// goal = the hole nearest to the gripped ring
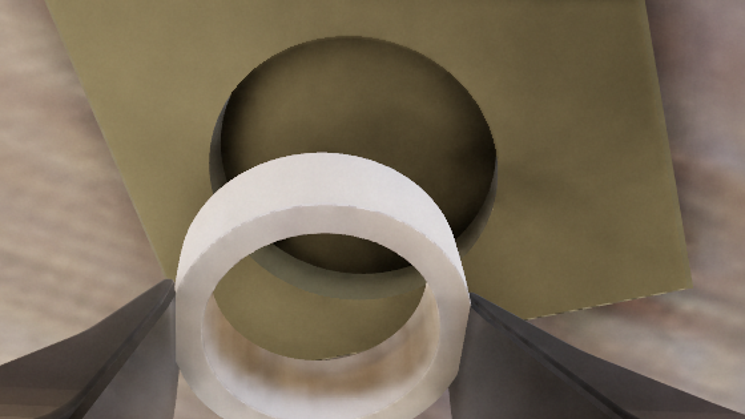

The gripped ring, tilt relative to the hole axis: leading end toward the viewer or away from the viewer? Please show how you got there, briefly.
If it were straight, the gripped ring would be seen about 31° from end-on
It's seen about 34° from end-on
Its back end leans 34 - 31 = 3° away from the viewer, so its leading end points toward the viewer
Answer: Toward
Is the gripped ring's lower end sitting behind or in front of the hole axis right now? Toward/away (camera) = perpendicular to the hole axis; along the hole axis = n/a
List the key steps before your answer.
Leading end at (319, 274), hole at (351, 176)
Gap along the axis ≈ 16.5 mm
Pushed straight in, it lands at (331, 225)
Its miss has a component of 51.4 px away from the viewer
Scale that way ≈ 5.5 px/mm
Offset = 51.4 / 5.5 = 9.3 mm
Answer: Behind
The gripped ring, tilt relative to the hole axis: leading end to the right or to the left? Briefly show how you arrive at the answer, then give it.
Leading end at (319, 274)
10 mm back along its center line: (321, 313)
If it were straight, that would be at (310, 309)
The difference has a component of 10.9 px to the right
At about 7.04 px/mm, that's 10.9 / 7.04 = 1.5 mm
Its back end leans asin(1.5 / 10) = 9° that way, so its leading end points to the left
Answer: Left
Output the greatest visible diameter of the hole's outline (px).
289
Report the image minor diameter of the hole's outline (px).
261
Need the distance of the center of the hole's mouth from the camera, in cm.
16.0 cm
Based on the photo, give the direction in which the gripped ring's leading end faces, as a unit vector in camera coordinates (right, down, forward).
[-0.04, -0.52, 0.85]
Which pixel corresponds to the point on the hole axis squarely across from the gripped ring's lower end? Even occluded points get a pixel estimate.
(340, 223)
